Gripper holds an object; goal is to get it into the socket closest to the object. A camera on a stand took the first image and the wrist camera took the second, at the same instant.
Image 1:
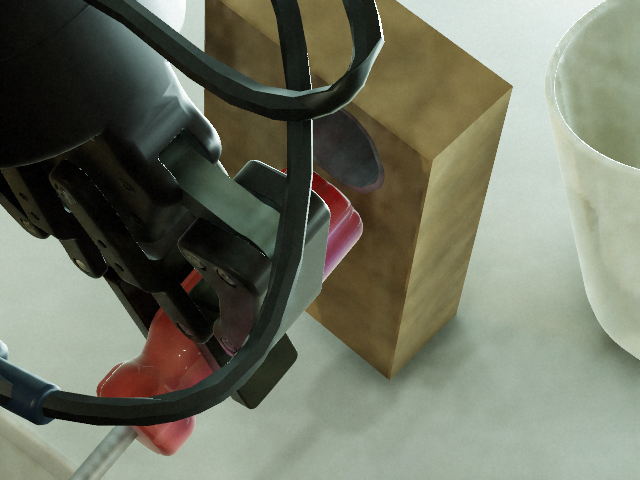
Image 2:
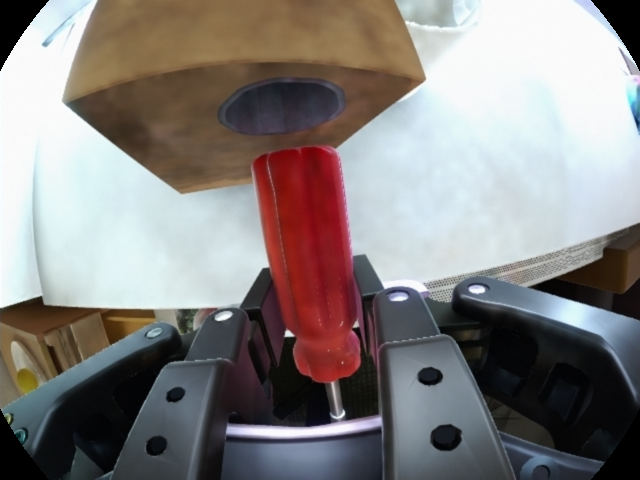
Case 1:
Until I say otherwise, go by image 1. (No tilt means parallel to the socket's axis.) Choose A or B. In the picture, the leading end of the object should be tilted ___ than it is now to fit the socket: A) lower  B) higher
A

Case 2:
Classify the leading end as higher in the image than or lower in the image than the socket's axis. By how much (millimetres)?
lower, 10 mm

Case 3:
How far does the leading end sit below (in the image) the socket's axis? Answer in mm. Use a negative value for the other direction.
10

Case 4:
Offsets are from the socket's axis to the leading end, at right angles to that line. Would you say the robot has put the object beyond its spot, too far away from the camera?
Yes

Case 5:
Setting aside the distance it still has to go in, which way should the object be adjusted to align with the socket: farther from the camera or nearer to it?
Nearer

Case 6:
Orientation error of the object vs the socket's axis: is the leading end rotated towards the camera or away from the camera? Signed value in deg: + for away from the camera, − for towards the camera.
-8.5
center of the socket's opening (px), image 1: (335, 141)
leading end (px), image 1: (328, 194)
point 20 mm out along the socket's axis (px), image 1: (287, 183)
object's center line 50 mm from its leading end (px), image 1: (216, 324)
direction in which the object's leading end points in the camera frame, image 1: [0.63, -0.73, 0.28]
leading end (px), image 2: (293, 150)
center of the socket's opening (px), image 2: (282, 111)
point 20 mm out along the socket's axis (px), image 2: (291, 179)
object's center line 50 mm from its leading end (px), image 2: (315, 289)
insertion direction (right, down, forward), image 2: [-0.14, -0.99, -0.07]
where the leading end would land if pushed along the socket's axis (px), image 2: (291, 129)
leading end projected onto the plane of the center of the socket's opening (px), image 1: (346, 178)

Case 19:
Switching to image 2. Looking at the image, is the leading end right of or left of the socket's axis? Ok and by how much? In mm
right, 2 mm

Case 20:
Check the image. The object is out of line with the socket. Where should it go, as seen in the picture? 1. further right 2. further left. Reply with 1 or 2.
2

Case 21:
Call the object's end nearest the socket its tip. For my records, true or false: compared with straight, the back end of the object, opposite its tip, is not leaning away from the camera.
False

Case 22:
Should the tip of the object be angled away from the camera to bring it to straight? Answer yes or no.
yes
